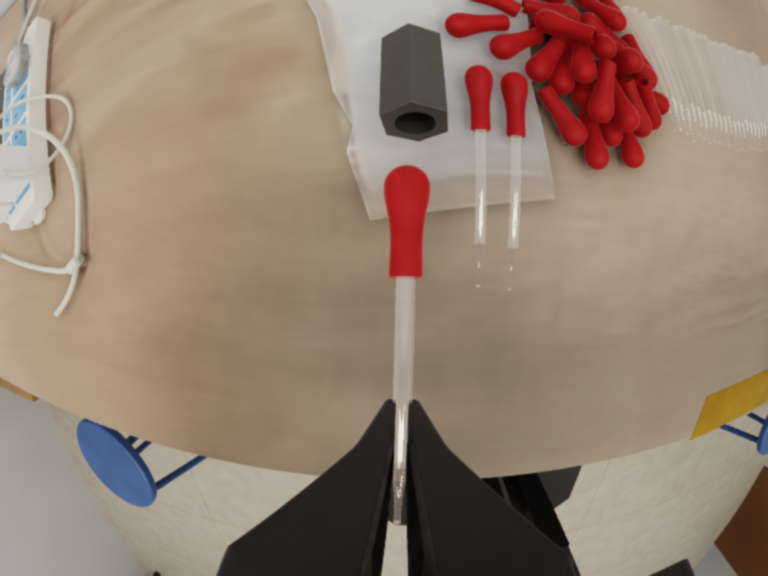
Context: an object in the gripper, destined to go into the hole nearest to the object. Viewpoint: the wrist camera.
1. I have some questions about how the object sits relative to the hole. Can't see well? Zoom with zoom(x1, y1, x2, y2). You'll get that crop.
zoom(230, 10, 590, 370)
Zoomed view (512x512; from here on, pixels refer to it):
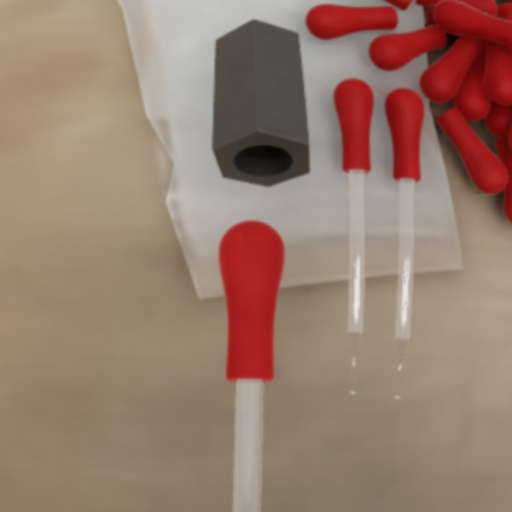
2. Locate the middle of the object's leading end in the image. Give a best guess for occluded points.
[251, 223]
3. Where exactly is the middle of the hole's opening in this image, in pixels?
[263, 161]
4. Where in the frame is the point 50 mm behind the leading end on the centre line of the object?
[248, 438]
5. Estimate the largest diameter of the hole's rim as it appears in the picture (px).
59 px
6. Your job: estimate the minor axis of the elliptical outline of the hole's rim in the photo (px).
31 px
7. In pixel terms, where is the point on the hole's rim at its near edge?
[263, 145]
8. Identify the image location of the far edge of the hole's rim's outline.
[263, 176]
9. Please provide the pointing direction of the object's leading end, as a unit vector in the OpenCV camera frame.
[0.03, -1.00, 0.09]
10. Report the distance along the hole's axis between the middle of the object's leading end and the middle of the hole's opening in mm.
24.1 mm
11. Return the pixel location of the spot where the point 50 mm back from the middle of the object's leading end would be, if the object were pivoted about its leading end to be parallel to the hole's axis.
[250, 438]
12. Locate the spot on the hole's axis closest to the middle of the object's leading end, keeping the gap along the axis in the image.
[264, 239]
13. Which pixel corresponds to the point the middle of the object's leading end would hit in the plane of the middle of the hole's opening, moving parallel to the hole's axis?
[251, 142]
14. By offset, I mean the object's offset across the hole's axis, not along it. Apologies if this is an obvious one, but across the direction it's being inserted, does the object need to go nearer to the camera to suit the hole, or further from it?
further
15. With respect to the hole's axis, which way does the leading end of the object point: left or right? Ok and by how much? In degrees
right, 1 deg
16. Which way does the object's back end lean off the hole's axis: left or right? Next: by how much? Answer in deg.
left, 1 deg
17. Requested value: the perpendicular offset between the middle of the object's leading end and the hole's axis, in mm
10.0 mm
